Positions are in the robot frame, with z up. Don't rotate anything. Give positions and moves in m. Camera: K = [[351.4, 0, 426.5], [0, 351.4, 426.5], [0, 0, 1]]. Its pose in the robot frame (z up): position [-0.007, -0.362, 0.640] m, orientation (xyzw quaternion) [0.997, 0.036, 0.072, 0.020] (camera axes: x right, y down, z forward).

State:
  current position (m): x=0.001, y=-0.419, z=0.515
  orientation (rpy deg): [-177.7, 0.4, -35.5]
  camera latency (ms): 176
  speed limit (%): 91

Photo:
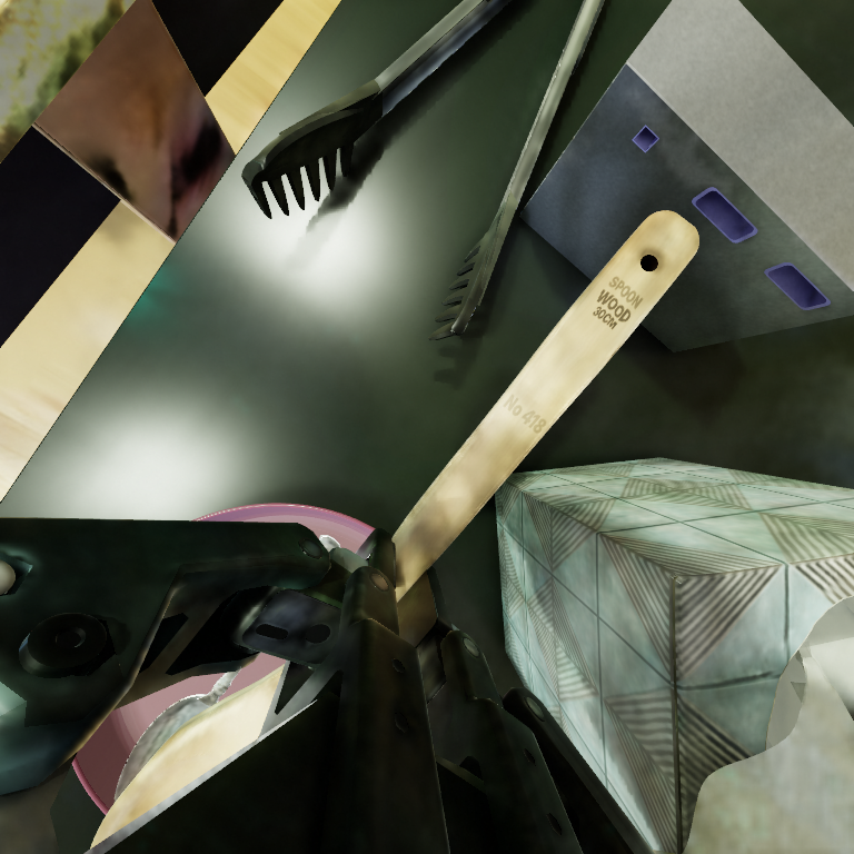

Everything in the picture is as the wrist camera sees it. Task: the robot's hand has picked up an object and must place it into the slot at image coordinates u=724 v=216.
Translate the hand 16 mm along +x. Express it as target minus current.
x=0.016, y=0.000, z=0.000
